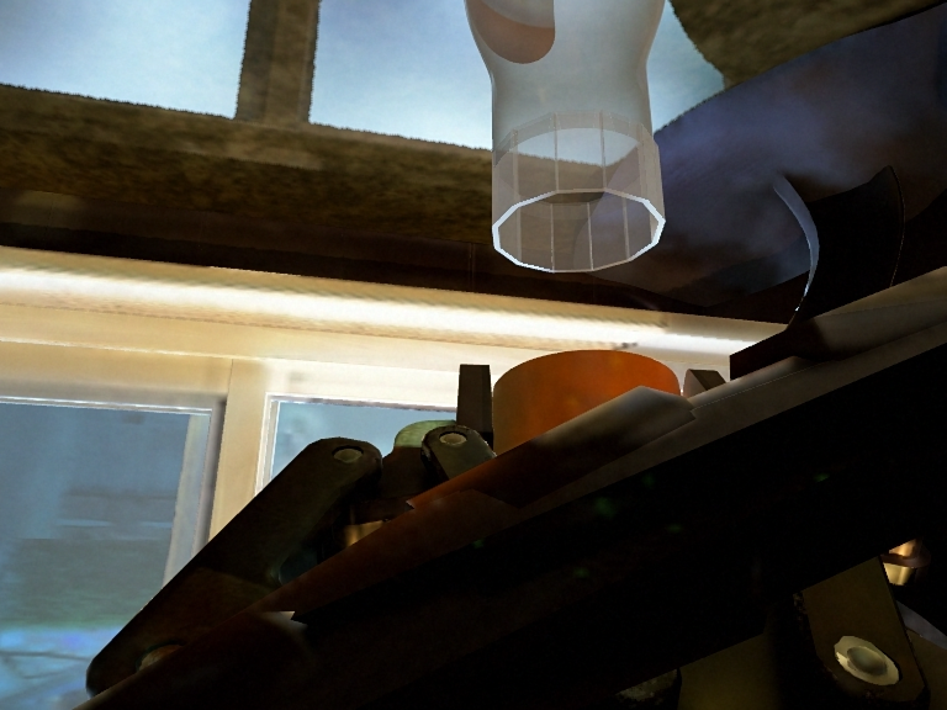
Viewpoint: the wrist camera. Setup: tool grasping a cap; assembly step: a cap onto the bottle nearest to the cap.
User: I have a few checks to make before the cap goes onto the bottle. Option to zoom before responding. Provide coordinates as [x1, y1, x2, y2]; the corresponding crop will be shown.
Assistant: [380, 150, 770, 540]
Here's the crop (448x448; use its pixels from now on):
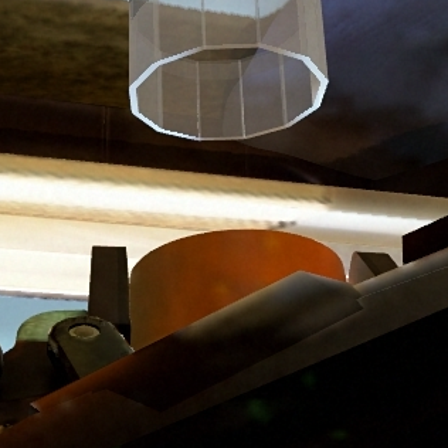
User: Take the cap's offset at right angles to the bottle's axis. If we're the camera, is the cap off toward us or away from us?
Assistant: away from us
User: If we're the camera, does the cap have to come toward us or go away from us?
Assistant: toward us
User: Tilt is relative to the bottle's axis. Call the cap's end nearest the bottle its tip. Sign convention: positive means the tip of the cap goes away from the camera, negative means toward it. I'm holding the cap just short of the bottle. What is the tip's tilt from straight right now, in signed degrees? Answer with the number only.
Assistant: 8
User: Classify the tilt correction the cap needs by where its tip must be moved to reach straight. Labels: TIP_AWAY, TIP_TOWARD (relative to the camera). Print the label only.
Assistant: TIP_TOWARD
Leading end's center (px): (234, 277)
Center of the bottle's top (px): (225, 97)
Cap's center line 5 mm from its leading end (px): (236, 299)
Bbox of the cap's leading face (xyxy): [130, 228, 343, 316]
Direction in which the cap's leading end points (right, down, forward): [0.02, -0.89, 0.46]
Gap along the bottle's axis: 34 mm
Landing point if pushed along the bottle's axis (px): (228, 133)
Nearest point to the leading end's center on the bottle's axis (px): (232, 253)
